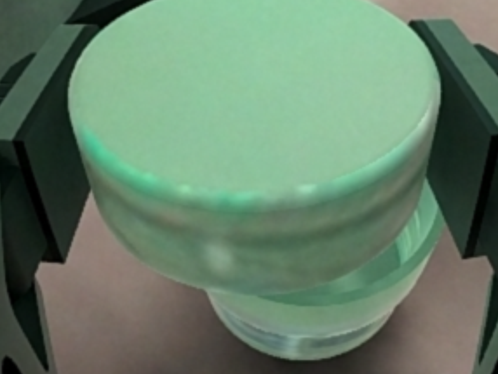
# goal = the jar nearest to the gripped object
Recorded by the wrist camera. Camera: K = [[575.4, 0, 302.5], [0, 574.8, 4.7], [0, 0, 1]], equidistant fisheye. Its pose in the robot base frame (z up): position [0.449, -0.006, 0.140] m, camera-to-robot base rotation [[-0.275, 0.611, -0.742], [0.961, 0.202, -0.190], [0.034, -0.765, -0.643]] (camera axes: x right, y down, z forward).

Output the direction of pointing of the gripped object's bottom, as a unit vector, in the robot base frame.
[0.18, 0.07, -0.98]
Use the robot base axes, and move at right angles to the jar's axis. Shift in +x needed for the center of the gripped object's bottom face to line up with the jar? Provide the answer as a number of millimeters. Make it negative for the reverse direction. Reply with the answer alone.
-4.4
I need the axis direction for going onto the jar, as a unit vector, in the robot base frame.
[0.00, 0.00, -1.00]
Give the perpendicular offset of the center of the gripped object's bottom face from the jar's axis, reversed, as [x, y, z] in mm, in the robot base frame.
[-4.4, 8.5, 0.0]
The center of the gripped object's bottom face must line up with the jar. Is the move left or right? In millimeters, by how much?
Right, 9.4 mm
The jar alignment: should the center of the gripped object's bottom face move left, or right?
Right
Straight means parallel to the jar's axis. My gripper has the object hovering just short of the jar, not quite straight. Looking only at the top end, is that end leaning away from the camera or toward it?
Away from the camera.
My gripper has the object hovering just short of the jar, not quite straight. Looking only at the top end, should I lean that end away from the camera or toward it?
Toward the camera.
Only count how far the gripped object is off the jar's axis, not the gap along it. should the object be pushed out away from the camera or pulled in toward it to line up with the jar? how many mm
pushed out away from the camera, 1.8 mm
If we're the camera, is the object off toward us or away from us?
toward us
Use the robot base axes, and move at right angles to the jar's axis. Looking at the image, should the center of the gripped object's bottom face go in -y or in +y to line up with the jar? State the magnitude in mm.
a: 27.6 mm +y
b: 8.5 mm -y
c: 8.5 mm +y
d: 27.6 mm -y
c
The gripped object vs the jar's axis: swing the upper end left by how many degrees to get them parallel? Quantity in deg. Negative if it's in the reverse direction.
-1
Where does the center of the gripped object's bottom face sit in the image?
(257, 157)
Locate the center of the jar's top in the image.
(311, 173)
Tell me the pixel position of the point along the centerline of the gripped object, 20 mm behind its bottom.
(252, 58)
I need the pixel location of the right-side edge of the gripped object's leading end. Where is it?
(421, 155)
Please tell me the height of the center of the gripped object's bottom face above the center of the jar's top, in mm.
7.6 mm
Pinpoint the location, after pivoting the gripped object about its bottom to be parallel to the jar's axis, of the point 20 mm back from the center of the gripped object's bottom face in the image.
(253, 76)
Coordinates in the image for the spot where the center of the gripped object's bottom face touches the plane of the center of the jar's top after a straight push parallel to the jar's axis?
(258, 181)
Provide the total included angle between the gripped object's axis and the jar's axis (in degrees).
11 degrees
